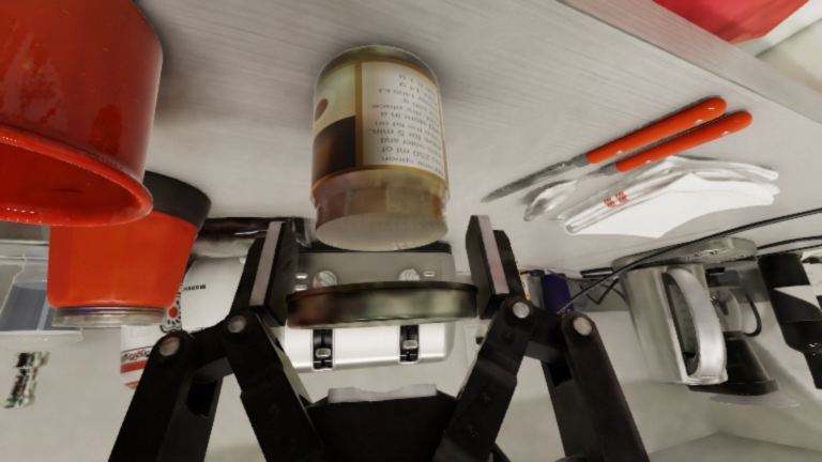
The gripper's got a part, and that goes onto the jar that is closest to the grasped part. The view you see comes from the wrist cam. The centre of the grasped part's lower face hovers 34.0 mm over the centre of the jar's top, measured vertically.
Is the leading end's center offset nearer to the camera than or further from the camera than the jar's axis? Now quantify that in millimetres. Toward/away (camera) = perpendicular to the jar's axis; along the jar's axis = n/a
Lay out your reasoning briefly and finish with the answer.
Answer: Leading end at x=384, y=294, jar at x=382, y=235
Gap along the axis ≈ 34.0 mm
Pushed straight on, it lands at x=381, y=215
Its miss has a component of 19.1 px nearer to the camera
Scale that way ≈ 0.66 px/mm
Offset = 19.1 / 0.66 = 28.9 mm
Final answer: nearer, 28.9 mm
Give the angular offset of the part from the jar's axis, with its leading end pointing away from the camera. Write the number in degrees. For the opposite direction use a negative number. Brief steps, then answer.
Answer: If it were straight, the part would be seen about 83° from end-on
It's seen about 84° from end-on
Its tail end leans 84 - 83 = 1° further from the camera, so its leading end points nearer to the camera
Final answer: -1
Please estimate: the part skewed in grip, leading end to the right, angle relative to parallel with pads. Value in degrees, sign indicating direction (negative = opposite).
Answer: 0
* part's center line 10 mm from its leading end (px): x=384, y=320
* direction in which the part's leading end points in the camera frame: [-0.06, -0.96, 0.29]
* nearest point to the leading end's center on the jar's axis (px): x=384, y=302
